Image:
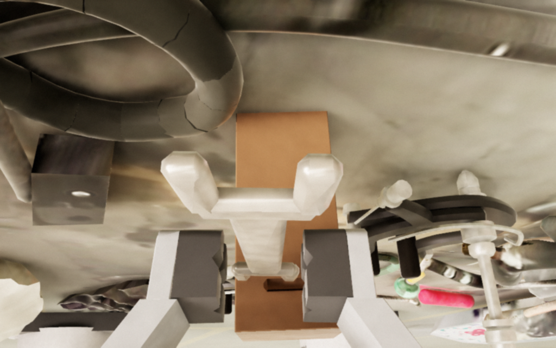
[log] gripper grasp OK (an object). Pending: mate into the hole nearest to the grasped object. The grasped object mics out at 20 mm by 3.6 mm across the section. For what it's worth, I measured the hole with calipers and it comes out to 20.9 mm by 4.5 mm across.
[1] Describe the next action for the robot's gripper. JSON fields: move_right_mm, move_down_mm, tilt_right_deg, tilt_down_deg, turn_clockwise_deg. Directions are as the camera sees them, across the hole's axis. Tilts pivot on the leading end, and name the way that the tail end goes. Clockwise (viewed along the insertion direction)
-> {"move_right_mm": 9.2, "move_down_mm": -0.7, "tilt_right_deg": 0, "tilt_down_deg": -5, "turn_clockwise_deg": -3}
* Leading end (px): [265, 275]
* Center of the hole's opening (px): [292, 284]
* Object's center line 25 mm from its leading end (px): [264, 264]
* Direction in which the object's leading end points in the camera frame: [-0.01, 0.34, 0.94]
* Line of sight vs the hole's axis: 11 degrees
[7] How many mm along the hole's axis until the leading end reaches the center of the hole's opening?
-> Can't tell exactly from nearly end-on: roughly 3 to 20 mm. A look from the side would settle it.
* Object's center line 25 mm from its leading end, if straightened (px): [263, 256]
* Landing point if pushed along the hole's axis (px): [266, 286]
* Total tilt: 5 degrees
